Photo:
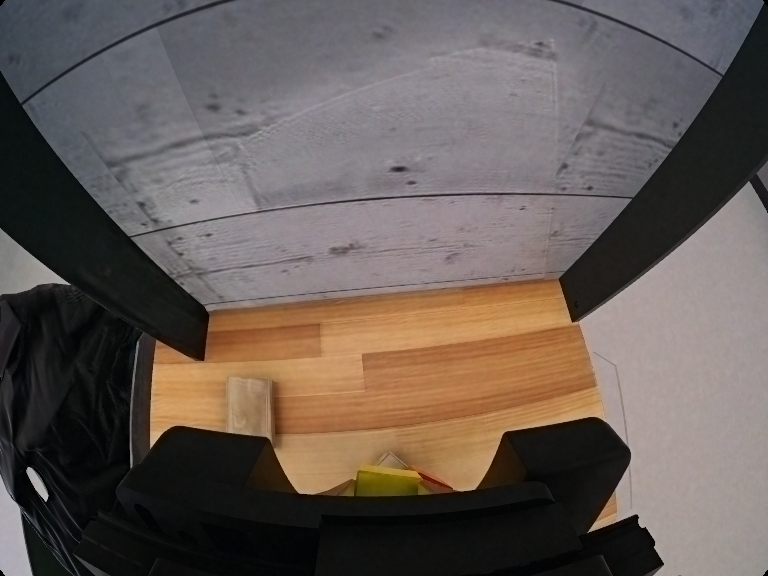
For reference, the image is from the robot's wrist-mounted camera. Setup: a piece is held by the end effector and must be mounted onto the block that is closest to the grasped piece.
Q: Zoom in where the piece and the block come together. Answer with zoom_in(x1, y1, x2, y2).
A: zoom_in(300, 356, 520, 576)
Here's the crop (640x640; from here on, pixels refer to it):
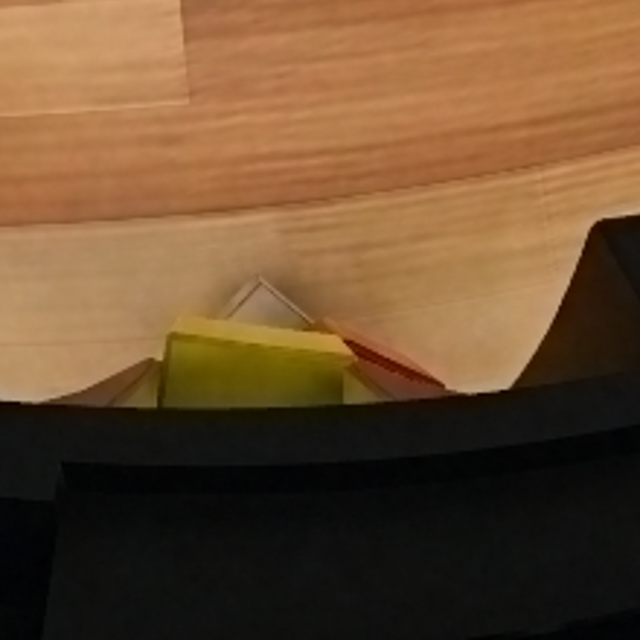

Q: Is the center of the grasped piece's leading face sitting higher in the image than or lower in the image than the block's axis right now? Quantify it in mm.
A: higher, 9.9 mm

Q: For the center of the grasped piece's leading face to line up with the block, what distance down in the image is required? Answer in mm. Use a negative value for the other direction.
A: 9.9

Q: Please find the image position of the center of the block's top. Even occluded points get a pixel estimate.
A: x=346, y=447

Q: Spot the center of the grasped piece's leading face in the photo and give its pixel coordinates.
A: x=248, y=403

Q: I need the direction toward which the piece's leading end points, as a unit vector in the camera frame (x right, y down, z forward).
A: [0.00, 0.43, 0.90]

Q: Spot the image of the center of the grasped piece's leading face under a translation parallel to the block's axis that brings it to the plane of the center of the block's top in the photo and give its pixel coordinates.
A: x=247, y=399

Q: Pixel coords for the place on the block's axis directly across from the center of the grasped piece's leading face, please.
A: x=349, y=452
